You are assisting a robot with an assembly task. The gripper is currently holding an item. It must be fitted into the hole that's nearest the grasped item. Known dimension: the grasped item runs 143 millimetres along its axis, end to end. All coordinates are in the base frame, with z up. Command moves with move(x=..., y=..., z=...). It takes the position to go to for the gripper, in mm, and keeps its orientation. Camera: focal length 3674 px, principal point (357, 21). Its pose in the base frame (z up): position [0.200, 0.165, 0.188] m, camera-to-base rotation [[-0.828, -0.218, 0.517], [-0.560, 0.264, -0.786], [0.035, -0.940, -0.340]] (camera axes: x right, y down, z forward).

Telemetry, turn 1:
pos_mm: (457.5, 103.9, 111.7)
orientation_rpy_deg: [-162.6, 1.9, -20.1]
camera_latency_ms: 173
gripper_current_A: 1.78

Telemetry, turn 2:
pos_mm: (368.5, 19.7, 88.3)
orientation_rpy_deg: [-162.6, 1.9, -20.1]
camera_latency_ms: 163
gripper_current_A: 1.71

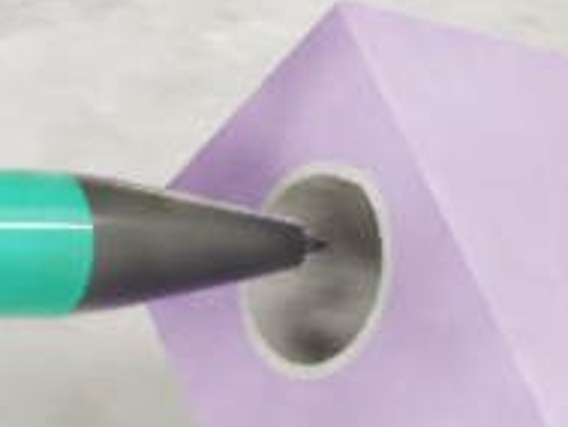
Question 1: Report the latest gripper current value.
1.71 A

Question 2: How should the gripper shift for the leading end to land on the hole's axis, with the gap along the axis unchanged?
move(x=370.4, y=20.0, z=86.2)
